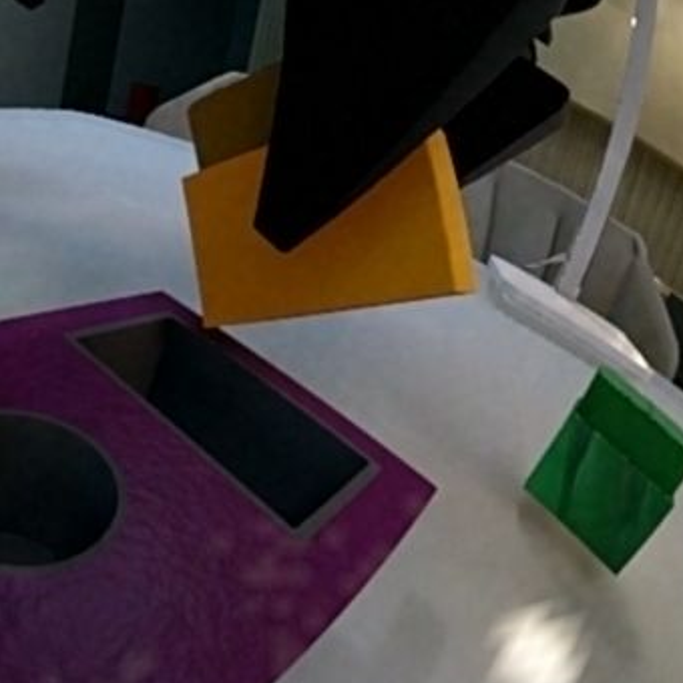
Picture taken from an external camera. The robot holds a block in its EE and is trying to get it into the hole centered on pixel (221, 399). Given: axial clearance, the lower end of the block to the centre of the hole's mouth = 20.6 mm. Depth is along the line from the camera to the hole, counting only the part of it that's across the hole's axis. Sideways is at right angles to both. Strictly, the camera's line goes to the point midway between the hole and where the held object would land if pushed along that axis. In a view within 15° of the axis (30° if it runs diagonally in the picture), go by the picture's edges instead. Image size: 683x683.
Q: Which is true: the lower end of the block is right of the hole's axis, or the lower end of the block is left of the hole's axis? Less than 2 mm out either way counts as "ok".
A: Right
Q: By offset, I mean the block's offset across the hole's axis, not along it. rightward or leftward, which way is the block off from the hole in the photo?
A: rightward
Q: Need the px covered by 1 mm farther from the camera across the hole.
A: 2.5
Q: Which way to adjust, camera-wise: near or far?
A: Near.
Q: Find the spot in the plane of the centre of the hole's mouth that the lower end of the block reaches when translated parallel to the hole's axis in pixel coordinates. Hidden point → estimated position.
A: [311, 383]
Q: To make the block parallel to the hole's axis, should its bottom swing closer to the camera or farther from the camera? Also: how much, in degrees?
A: Farther, 21 degrees
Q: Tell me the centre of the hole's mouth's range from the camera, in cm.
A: 11.7 cm
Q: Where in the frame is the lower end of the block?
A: [342, 310]
